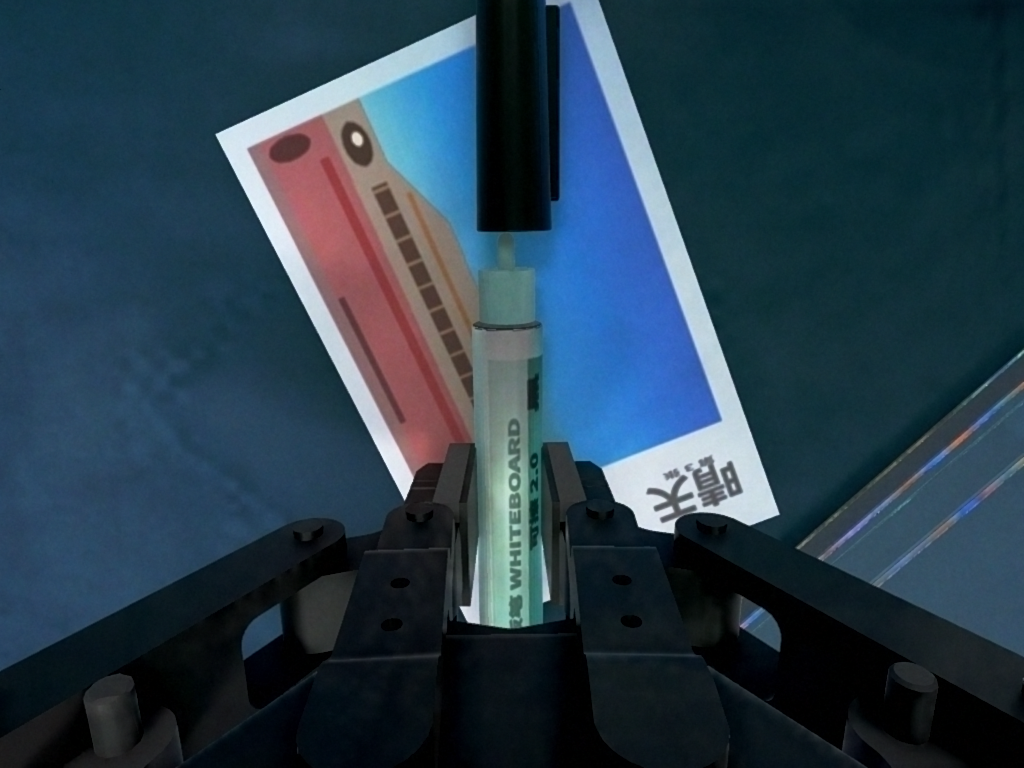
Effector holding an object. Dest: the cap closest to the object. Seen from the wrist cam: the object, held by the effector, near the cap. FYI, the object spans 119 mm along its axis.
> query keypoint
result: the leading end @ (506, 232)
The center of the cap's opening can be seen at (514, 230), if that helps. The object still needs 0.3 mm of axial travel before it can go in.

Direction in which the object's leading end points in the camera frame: [-0.01, -0.97, -0.25]
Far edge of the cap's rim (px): (514, 229)
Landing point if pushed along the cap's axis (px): (506, 230)
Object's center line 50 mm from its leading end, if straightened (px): (510, 449)

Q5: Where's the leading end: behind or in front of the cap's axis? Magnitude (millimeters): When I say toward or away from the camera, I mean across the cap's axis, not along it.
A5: Hard to tell from this view: somewhere between 11.0 mm in front and 18.0 mm behind. A closer look or another angle would help.
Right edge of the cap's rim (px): (546, 230)
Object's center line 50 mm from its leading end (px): (508, 450)
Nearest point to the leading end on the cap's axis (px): (514, 232)

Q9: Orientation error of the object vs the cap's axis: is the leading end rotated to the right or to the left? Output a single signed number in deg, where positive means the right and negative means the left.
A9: 0
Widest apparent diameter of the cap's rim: 64 px
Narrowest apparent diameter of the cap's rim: 2 px
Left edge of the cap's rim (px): (482, 231)

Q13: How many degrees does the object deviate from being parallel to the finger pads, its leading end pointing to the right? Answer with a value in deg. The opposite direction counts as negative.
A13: 0
